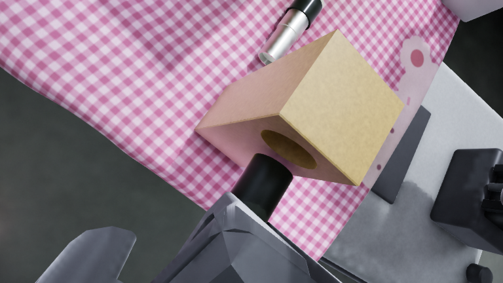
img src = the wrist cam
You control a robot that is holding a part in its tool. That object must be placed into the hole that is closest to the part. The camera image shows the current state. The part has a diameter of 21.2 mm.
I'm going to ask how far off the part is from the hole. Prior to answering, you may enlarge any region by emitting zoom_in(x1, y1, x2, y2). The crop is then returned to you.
zoom_in(210, 100, 330, 220)
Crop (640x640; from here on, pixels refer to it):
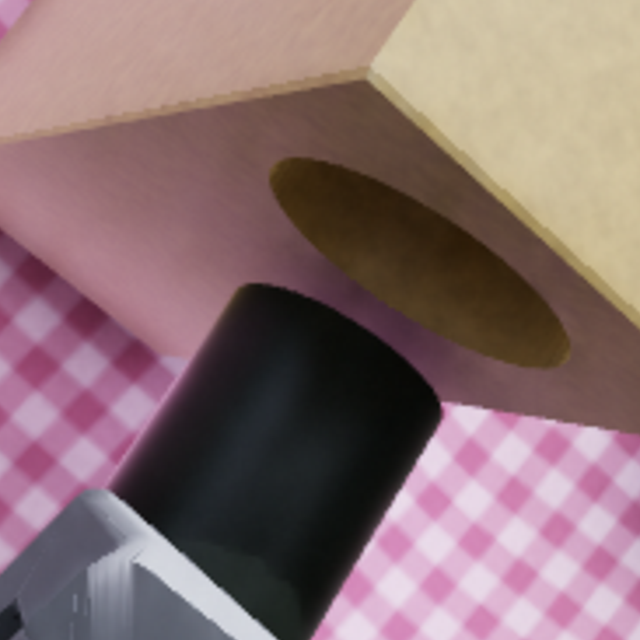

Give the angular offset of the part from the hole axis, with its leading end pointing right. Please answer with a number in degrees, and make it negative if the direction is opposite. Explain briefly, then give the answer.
Leading end at (336, 358)
20 mm back along its center line: (214, 551)
If it were straight, that would be at (208, 551)
The difference has a component of 4.3 px right
At about 12.02 px/mm, that's 4.3 / 12.02 = 0.4 mm
Its back end leans asin(0.4 / 20) = 1° that way, so its leading end points left
So: -1

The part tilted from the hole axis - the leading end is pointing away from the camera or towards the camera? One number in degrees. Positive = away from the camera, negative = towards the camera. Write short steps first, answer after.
If it were straight, the part would be seen about 77° from end-on
It's seen about 71° from end-on
Its back end leans 77 - 71 = 6° towards the camera, so its leading end points away from the camera
So: +6

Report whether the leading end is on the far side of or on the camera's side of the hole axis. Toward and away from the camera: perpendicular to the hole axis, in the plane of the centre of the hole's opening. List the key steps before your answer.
Leading end at (336, 358), hole at (415, 266)
Gap along the axis ≈ 4.3 mm
Pushed straight in, it lands at (362, 318)
Its miss has a component of 71.7 px away from the camera
Scale that way ≈ 3.36 px/mm
Offset = 71.7 / 3.36 = 21.3 mm
So: far side
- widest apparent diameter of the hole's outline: 352 px
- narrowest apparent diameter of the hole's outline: 104 px
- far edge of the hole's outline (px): (388, 305)
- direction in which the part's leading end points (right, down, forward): [0.53, -0.77, 0.35]
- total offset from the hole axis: 21.4 mm
